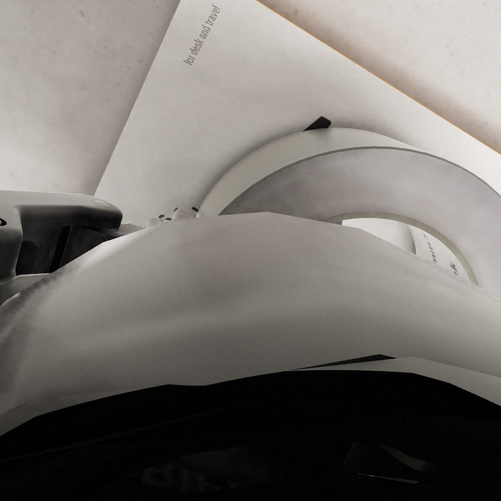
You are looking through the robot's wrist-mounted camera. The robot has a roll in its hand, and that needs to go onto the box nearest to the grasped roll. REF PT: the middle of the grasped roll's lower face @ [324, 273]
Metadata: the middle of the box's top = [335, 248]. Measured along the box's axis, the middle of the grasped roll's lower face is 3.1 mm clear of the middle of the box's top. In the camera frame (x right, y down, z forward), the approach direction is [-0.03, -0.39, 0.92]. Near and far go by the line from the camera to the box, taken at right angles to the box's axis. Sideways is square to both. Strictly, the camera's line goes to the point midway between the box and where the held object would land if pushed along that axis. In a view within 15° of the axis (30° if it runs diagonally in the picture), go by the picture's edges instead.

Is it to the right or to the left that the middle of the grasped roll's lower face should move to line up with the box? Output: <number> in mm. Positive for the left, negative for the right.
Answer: -9.2

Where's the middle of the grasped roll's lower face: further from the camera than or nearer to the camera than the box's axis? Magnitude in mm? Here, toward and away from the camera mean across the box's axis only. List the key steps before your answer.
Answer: Leading end at [324, 273], box at [335, 248]
Gap along the axis ≈ 3.1 mm
Pushed straight on, it lands at [322, 270]
Its miss has a component of 13.0 px further from the camera
Scale that way ≈ 2.17 px/mm
Offset = 13.0 / 2.17 = 6.0 mm
=> 6.0 mm further

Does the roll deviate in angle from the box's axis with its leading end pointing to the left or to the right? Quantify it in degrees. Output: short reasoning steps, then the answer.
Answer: Leading end at [324, 273]
10 mm back along its center line: [329, 283]
If it were straight, that would be at [329, 283]
The difference has a component of 0.2 px to the left
At about 2.56 px/mm, that's 0.2 / 2.56 = 0.1 mm
Its rear end leans asin(0.1 / 10) = 1° that way, so its leading end points to the right
=> 1 deg right
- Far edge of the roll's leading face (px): [385, 372]
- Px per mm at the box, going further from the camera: 2.2
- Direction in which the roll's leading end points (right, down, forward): [-0.01, -0.38, 0.92]
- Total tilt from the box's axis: 1 deg
